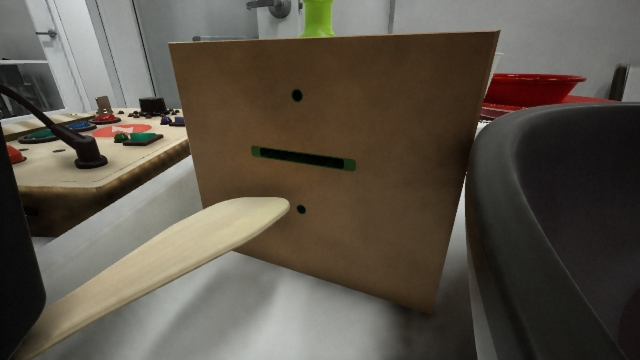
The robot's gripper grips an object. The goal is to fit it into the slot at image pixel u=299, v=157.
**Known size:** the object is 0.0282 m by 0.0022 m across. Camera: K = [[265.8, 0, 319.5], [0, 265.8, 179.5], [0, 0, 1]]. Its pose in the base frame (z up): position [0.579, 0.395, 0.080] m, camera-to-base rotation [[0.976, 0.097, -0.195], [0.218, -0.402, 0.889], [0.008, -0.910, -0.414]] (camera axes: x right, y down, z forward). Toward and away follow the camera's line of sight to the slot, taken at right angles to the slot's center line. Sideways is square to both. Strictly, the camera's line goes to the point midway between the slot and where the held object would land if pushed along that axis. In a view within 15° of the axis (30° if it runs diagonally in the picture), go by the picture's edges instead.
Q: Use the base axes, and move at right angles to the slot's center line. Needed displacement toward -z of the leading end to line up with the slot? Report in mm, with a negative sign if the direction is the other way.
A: -14
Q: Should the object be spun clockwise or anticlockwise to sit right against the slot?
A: clockwise
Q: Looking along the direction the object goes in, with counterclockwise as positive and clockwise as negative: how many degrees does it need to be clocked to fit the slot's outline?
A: -11°
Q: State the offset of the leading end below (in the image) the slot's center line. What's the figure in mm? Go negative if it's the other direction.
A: 4
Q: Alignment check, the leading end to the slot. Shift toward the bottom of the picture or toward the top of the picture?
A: up
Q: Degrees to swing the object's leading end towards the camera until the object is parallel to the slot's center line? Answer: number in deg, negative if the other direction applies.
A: 3
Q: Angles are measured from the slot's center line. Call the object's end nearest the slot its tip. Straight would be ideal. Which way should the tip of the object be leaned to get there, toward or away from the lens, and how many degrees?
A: Toward the lens, 3°
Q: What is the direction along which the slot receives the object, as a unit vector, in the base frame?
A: [0.19, 0.98, 0.00]
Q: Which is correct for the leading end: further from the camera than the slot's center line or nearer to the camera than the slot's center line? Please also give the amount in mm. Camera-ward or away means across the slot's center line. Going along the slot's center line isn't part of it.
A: 17 mm further
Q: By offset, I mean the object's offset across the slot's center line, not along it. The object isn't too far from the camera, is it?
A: Yes, it is.
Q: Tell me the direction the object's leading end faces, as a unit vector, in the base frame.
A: [0.20, 0.98, -0.10]
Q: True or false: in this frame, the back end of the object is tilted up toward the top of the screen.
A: True
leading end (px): (262, 199)
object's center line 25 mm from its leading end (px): (202, 235)
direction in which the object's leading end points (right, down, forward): [0.40, -0.29, 0.87]
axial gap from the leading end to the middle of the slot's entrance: 6 mm
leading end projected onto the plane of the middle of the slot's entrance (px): (273, 191)
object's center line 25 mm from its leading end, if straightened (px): (204, 244)
